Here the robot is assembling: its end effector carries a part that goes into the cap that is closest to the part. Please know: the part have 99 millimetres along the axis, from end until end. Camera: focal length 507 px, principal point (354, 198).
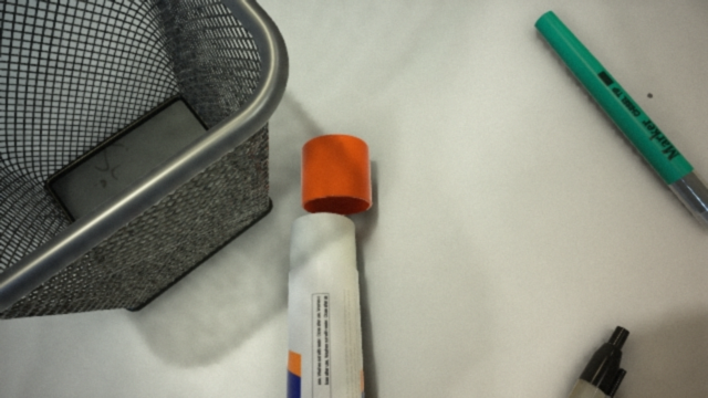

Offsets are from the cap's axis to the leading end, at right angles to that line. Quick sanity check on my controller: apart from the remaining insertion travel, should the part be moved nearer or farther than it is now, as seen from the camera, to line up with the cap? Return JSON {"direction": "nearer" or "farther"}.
{"direction": "nearer"}
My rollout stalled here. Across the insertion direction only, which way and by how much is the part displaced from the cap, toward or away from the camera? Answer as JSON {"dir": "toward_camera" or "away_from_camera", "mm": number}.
{"dir": "away_from_camera", "mm": 3}
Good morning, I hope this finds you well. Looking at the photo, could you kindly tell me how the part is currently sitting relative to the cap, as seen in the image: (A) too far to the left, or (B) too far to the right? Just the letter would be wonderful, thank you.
A
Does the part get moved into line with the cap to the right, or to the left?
right
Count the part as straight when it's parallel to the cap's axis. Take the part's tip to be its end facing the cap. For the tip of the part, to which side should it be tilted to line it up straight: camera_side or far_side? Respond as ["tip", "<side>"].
["tip", "camera_side"]
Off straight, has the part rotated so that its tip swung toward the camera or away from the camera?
Away from the camera
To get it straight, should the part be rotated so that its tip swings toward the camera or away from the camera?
Toward the camera
